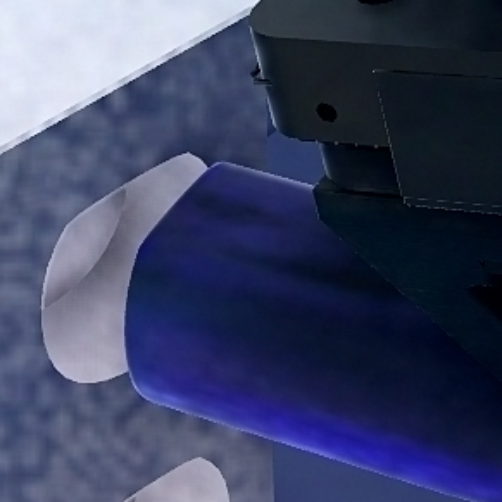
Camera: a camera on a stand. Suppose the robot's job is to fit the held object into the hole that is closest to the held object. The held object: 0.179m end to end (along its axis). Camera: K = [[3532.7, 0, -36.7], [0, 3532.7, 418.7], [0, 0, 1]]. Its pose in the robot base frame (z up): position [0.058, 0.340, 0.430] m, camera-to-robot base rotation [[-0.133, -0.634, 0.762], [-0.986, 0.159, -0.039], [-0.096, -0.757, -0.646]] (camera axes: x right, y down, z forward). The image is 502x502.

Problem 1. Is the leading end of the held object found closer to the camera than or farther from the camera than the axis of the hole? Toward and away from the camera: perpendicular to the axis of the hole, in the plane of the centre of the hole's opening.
Farther

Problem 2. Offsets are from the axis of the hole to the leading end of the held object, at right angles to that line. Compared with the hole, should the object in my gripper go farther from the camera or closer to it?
It should go closer to the camera.

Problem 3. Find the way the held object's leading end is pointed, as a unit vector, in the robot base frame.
[0.63, 0.77, -0.01]

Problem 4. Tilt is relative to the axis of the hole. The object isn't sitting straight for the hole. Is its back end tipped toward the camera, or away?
Away

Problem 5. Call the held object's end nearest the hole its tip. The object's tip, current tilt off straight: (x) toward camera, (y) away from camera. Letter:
x

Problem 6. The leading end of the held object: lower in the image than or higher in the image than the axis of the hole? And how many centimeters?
Higher, 0.20 cm

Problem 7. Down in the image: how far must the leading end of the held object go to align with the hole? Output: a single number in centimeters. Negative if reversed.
0.20

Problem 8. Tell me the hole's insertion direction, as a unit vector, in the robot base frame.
[0.83, 0.55, 0.00]

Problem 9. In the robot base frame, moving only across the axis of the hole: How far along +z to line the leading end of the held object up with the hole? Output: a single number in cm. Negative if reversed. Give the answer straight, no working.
0.05

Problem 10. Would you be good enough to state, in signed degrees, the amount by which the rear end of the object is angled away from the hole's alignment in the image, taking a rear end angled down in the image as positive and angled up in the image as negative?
-13°

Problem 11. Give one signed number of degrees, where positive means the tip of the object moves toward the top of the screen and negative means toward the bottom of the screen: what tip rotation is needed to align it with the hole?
13

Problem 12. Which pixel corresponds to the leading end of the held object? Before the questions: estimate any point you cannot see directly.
(180, 279)

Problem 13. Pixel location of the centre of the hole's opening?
(133, 268)

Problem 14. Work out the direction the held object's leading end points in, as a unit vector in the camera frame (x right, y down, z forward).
[-0.85, -0.27, 0.46]

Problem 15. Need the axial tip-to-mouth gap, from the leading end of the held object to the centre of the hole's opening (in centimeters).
0.62 cm

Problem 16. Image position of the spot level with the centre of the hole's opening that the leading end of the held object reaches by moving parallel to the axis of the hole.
(149, 261)
